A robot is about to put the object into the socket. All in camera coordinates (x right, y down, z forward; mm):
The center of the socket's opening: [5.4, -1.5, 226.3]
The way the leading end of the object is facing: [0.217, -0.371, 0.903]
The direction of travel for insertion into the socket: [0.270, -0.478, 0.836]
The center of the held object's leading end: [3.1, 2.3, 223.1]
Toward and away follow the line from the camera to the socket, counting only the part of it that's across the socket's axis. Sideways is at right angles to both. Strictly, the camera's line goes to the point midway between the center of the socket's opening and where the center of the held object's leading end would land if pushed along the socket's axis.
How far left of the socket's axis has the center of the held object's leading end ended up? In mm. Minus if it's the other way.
0.2

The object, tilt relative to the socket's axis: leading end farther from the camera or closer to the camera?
Farther

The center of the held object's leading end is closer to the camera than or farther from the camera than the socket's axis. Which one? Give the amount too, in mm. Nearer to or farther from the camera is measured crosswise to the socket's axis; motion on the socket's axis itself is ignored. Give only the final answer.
Farther, 2.0 mm
